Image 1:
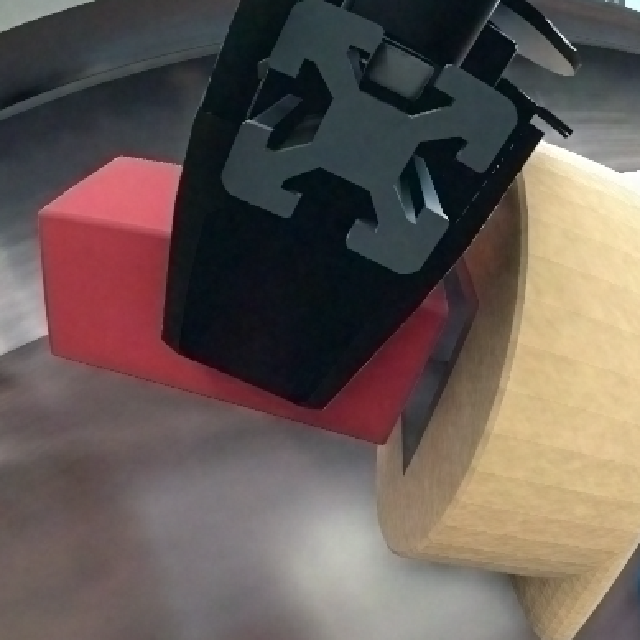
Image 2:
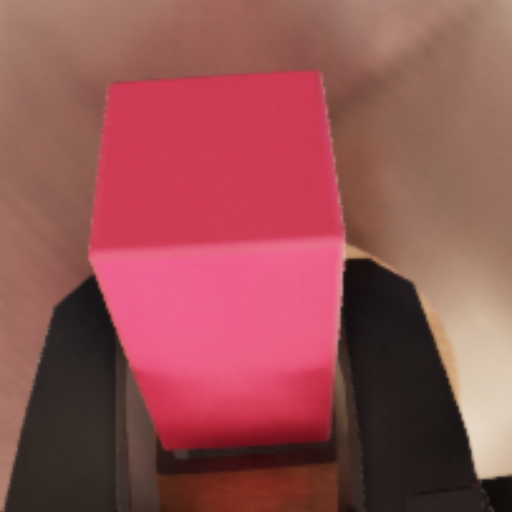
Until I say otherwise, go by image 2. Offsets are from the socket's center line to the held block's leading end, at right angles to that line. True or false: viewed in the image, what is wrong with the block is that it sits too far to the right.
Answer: False

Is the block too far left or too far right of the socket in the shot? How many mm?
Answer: Left, 2.0 mm

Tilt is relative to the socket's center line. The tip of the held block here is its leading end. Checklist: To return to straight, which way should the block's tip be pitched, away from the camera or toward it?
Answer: The tip should be pitched 5° toward the camera.
